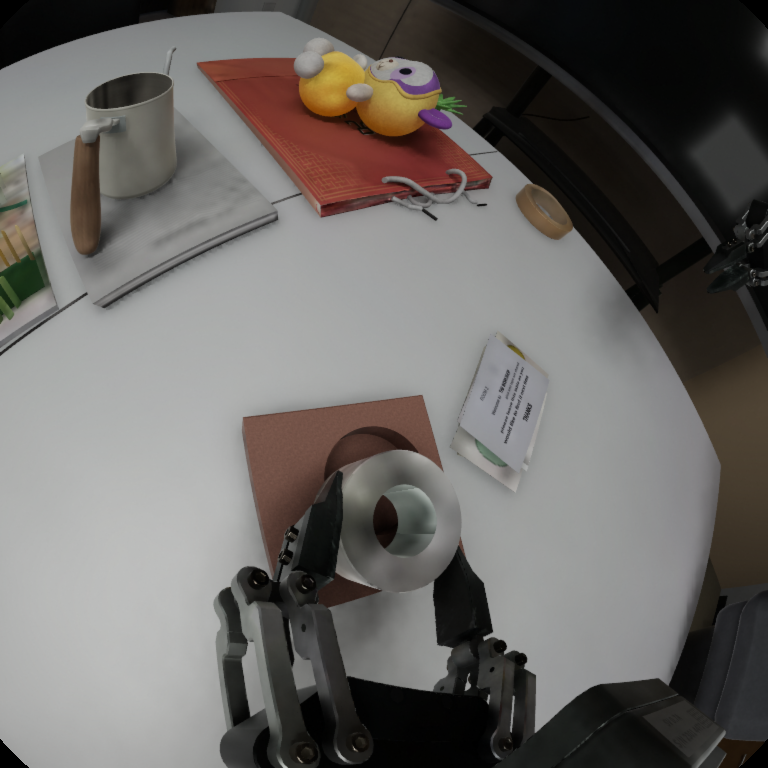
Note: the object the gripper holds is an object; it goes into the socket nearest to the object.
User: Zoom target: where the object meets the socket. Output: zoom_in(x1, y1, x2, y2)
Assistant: zoom_in(180, 390, 490, 700)
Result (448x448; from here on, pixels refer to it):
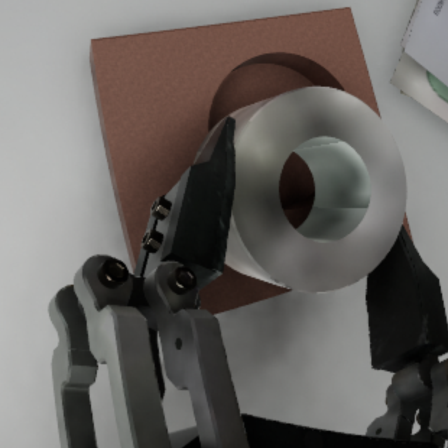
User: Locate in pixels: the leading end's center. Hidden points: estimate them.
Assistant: (275, 190)
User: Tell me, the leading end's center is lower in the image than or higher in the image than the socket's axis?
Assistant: Lower
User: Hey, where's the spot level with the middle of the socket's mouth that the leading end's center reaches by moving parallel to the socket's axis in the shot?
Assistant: (253, 191)
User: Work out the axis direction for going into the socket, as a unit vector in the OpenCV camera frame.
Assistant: [-0.39, 0.36, 0.85]
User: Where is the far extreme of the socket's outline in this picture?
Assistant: (355, 117)
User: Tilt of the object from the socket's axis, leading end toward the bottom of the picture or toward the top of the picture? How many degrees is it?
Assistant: 2° up
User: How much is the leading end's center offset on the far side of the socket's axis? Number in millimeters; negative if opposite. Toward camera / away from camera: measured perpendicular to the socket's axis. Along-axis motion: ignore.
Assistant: -18.9
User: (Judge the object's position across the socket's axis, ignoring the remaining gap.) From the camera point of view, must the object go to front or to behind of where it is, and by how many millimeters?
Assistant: To behind, 18.9 mm
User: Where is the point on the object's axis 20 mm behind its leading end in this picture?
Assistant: (305, 190)
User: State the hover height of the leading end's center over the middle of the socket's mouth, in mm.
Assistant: 24.2
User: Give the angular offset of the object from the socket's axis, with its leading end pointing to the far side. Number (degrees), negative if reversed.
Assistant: -7
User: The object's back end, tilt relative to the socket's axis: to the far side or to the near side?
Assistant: Far side
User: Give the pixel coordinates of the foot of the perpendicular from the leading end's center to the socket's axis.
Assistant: (311, 121)
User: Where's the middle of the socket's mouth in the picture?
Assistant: (287, 129)
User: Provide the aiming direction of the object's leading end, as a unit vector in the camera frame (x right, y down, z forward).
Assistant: [-0.49, 0.33, 0.80]
